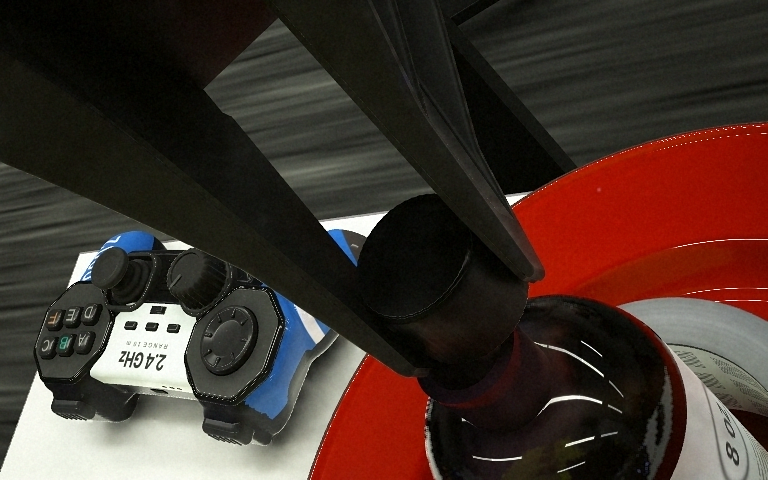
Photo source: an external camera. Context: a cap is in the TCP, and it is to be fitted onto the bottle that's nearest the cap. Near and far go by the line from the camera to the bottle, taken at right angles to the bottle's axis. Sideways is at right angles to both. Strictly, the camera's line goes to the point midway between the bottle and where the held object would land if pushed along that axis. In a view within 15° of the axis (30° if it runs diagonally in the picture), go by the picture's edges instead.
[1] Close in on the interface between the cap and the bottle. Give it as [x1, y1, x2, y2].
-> [330, 130, 620, 420]
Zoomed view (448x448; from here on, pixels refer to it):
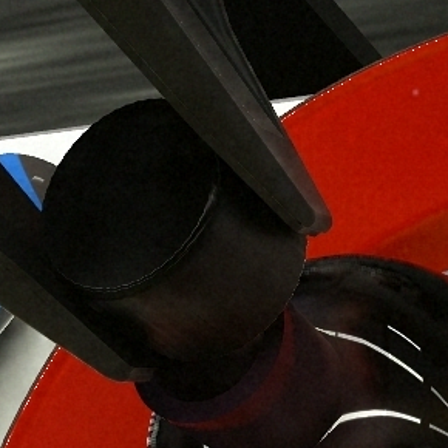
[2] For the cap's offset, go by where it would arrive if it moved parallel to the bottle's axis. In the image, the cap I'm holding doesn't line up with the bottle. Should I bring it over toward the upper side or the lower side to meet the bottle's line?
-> lower
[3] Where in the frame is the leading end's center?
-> (214, 262)
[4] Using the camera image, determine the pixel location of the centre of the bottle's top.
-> (205, 340)
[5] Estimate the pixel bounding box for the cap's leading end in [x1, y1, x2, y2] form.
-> [126, 165, 309, 362]
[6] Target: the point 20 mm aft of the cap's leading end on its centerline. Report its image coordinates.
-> (126, 197)
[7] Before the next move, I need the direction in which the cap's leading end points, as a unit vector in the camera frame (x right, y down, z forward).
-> [0.57, 0.42, 0.71]
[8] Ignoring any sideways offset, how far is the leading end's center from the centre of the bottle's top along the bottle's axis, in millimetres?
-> 3.9 mm
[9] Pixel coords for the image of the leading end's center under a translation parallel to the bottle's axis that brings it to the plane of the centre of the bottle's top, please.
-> (229, 275)
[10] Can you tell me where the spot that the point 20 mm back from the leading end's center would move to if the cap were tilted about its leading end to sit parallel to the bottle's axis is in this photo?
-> (130, 189)
